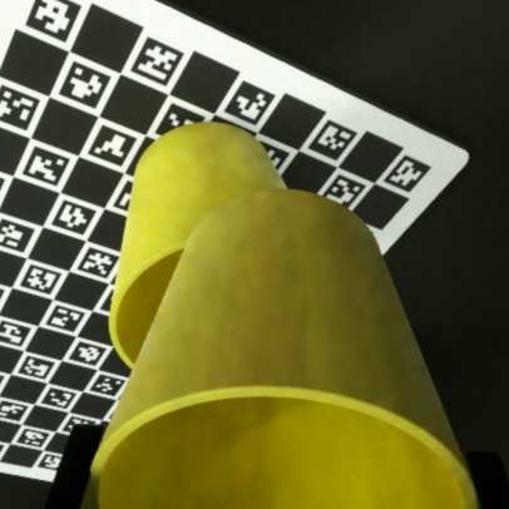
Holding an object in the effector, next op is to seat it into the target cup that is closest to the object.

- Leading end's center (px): (280, 268)
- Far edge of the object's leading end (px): (291, 337)
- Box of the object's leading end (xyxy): [184, 186, 380, 337]
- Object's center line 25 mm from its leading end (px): (279, 327)
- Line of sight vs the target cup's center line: 48°
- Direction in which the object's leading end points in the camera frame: [0.12, -0.60, 0.79]
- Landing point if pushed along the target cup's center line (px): (276, 252)
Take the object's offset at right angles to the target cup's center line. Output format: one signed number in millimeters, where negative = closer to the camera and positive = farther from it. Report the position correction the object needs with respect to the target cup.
26.4
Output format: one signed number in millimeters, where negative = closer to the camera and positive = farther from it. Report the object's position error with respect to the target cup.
-26.4
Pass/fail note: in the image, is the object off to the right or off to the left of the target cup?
Off to the right
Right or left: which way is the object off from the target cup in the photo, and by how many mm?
Right, 19.7 mm
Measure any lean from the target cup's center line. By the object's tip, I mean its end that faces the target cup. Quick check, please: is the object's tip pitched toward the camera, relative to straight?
No
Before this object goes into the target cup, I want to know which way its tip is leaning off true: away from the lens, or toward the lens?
Away from the lens
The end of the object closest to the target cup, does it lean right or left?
It leans right.
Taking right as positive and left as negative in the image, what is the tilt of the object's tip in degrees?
11°
